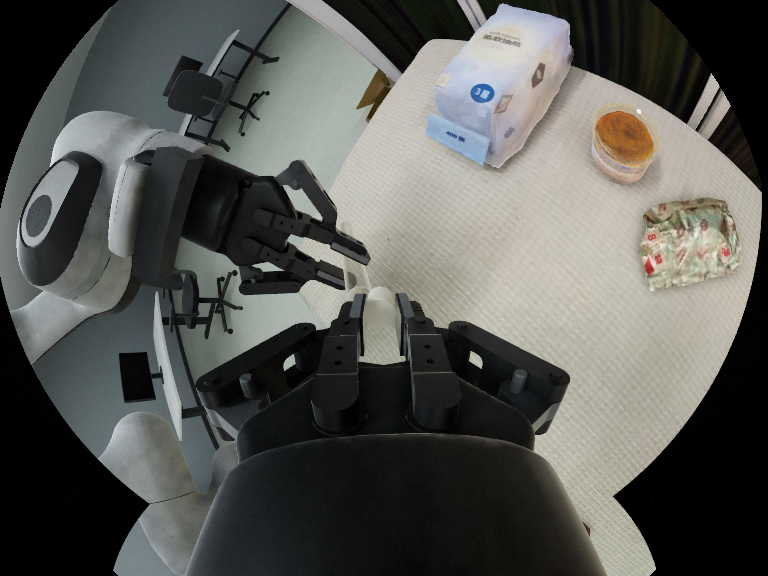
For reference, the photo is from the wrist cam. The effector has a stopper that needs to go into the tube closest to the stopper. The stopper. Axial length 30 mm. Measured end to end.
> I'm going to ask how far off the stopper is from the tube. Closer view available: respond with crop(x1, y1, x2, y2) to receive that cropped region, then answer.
crop(300, 240, 420, 360)
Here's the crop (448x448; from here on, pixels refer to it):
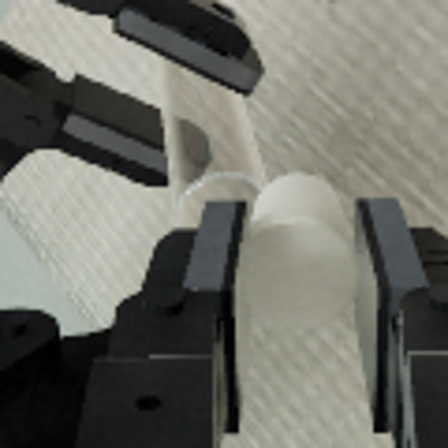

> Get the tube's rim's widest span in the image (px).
88

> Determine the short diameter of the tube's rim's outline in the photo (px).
75

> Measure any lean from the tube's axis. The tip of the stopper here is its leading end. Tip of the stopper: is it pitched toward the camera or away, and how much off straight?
Away, 13.0°

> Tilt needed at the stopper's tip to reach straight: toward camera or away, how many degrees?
Toward, 13.0°

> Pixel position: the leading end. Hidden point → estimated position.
[298, 213]

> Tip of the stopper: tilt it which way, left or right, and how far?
6.3° to the left

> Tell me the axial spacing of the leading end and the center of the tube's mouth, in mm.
13.7

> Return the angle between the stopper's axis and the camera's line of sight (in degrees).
19.3

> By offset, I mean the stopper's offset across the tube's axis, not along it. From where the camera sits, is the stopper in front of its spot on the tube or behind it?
in front

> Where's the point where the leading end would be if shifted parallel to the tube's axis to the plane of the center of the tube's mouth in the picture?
[286, 178]

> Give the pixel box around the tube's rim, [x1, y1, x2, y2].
[181, 179, 268, 254]

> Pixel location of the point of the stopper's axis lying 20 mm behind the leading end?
[299, 253]

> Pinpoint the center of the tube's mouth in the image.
[225, 217]
